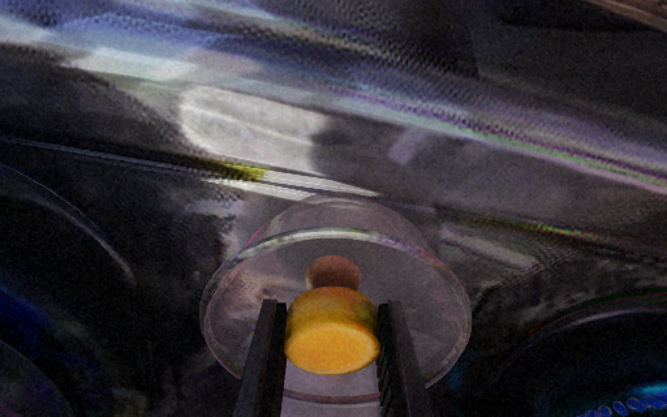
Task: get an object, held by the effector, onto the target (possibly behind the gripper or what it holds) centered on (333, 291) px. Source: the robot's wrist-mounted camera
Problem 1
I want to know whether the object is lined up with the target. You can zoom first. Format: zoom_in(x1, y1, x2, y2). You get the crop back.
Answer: zoom_in(260, 230, 400, 370)
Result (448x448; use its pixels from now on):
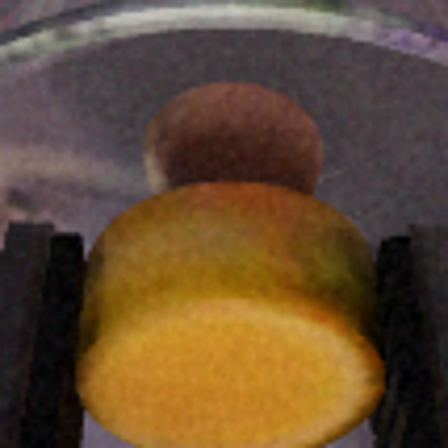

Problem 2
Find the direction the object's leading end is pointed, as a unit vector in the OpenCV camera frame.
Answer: [0.02, -0.58, 0.82]

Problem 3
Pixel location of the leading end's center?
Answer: [230, 270]

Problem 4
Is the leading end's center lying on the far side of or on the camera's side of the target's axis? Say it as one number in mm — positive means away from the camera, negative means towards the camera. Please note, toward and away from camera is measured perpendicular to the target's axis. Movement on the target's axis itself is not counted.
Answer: -6.9

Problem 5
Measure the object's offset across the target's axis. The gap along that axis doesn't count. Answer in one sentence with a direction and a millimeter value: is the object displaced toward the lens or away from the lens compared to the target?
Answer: It is displaced 6.9 mm toward the lens.

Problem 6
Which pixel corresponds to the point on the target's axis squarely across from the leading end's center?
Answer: [230, 309]

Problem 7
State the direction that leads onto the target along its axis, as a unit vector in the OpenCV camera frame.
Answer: [0.02, -0.54, 0.84]

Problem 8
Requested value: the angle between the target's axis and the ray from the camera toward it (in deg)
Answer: 48

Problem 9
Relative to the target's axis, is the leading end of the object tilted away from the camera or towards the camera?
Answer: towards

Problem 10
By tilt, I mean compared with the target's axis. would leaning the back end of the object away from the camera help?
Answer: no

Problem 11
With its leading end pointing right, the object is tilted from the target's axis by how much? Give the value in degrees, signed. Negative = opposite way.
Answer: 0

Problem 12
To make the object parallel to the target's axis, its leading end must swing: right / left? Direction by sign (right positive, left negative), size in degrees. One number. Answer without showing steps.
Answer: 0

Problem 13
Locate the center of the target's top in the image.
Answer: [233, 197]
